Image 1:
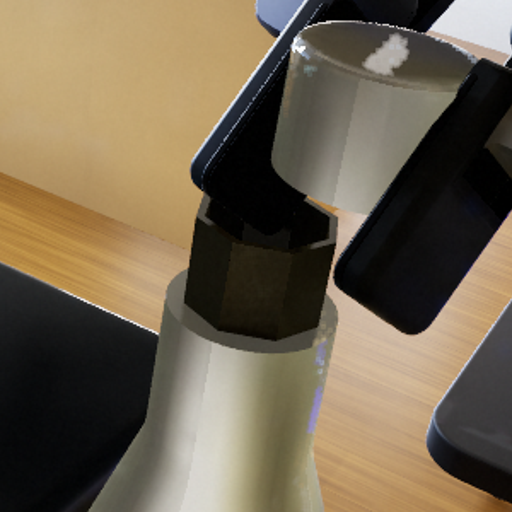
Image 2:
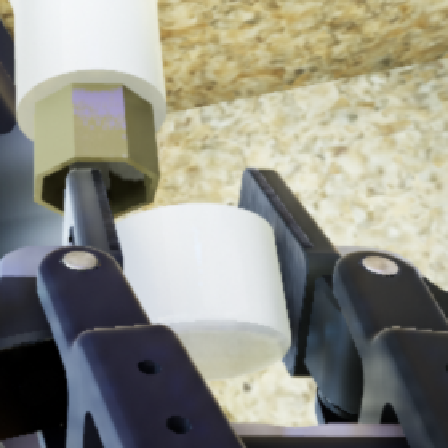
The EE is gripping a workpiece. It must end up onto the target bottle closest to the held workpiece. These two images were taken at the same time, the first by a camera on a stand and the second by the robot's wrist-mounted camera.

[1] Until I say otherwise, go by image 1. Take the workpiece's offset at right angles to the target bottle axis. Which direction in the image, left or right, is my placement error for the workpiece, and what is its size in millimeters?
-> Right, 14.3 mm
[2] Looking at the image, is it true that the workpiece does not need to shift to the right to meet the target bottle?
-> Yes
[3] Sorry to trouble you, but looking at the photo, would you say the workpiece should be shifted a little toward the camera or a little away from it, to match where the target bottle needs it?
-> away
